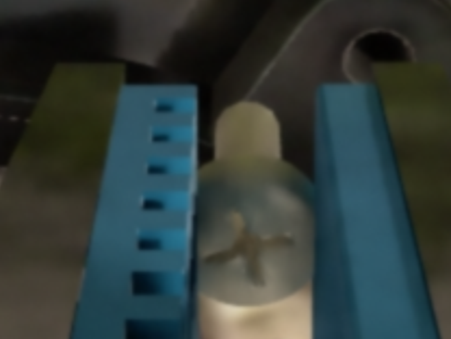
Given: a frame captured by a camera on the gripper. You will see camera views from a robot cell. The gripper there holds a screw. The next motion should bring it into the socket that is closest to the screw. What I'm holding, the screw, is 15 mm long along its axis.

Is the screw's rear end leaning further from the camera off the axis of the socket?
No
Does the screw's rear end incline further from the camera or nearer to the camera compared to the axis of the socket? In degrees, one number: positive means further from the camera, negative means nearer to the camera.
-8
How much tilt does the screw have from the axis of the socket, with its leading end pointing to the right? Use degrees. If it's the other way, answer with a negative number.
-1
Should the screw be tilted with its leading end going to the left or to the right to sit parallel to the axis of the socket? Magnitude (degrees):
1 degree right
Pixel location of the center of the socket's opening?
(378, 60)
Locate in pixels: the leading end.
(247, 128)
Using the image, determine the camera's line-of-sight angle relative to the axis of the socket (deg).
31
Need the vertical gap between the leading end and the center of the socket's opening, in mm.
7.9
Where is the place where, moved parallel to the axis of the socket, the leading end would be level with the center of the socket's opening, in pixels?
(246, 62)
